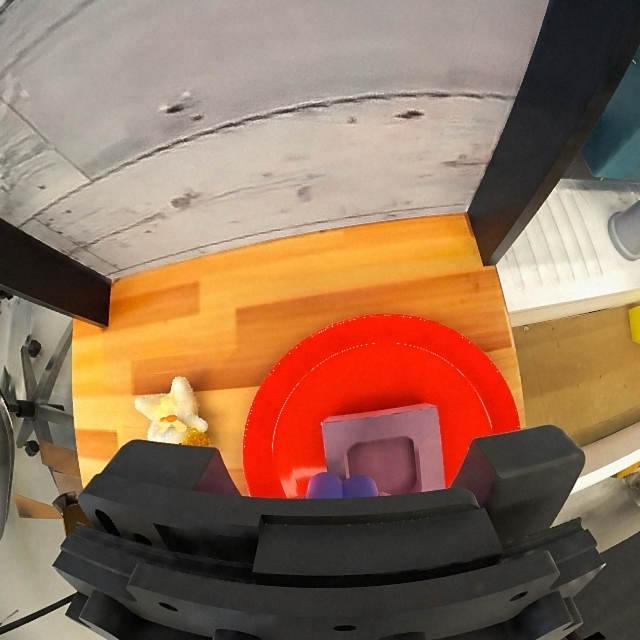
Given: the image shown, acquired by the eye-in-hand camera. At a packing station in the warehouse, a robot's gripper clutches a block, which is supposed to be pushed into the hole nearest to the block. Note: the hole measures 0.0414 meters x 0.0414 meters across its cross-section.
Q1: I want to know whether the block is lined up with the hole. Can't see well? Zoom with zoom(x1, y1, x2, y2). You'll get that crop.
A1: zoom(200, 380, 460, 640)
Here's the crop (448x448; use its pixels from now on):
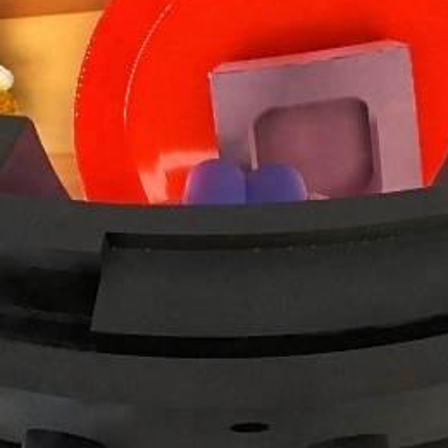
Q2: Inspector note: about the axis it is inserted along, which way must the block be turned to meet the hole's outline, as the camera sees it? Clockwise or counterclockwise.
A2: counterclockwise
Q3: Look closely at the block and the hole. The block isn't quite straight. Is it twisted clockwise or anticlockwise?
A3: clockwise
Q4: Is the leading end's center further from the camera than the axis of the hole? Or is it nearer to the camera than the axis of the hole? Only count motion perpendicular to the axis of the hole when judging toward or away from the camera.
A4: Further
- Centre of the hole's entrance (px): x=316, y=162
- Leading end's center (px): x=242, y=211
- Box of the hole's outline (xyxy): [245, 91, 384, 227]
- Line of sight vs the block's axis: 27°
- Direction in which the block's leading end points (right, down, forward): [0.05, 0.11, 0.99]
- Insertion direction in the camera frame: [0.14, 0.21, 0.97]
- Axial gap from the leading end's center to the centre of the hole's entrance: 9.6 mm
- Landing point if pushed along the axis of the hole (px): x=244, y=201
